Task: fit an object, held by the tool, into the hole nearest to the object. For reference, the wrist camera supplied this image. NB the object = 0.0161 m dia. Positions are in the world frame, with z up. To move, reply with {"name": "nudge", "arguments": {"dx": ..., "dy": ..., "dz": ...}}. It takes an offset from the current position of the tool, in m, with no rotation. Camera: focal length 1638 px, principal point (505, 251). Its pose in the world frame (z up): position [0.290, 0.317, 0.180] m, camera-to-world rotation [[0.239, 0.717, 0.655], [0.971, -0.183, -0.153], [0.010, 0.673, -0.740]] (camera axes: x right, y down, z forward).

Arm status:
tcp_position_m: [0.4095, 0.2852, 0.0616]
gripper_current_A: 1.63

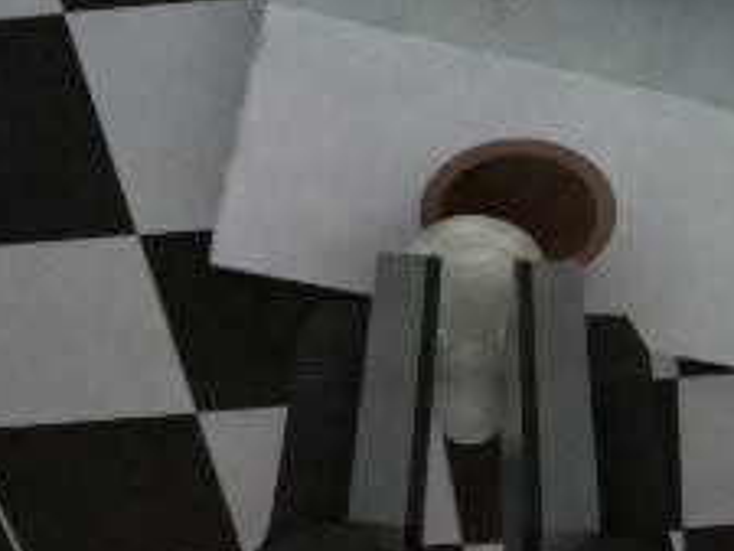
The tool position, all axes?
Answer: [0.4095, 0.2852, 0.0616]

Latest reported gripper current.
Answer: 1.63 A

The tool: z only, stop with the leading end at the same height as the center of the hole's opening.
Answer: {"name": "nudge", "arguments": {"dx": 0.0000, "dy": 0.0000, "dz": -0.0025}}
